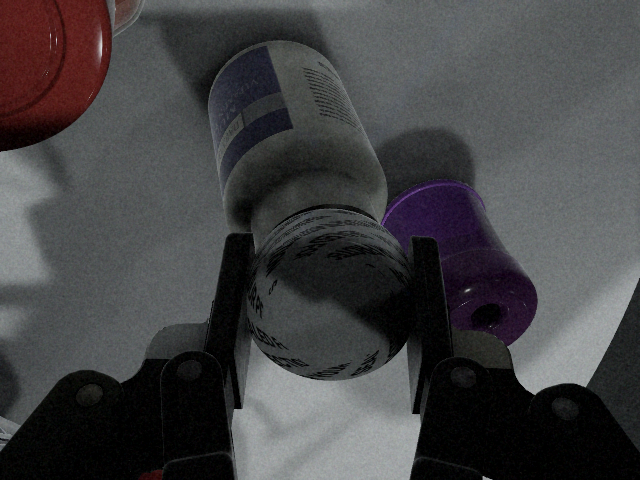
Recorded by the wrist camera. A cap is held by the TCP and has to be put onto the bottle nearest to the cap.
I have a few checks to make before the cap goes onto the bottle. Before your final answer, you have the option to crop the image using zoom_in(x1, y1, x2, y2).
zoom_in(200, 170, 440, 410)
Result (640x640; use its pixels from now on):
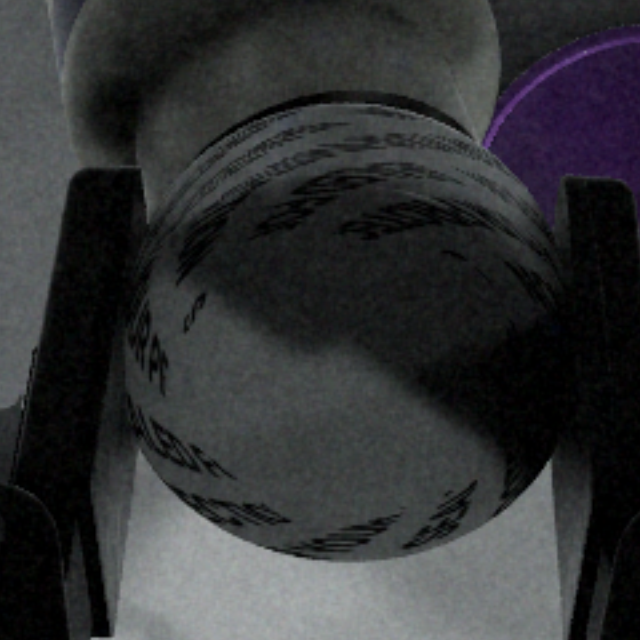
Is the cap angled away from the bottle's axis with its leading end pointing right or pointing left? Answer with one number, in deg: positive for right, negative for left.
10
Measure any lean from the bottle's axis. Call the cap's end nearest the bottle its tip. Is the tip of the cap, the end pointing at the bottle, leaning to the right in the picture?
Yes
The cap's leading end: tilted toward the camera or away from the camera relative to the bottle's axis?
away
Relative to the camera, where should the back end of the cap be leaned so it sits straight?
Away from the camera
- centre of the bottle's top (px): (328, 228)
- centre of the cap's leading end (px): (348, 288)
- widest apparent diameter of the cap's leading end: 417 px
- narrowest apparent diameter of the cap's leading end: 361 px
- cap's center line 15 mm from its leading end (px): (345, 374)
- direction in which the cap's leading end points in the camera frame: [0.04, -0.45, 0.89]
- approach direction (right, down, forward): [-0.20, -0.64, 0.75]
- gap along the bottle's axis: 8.3 mm
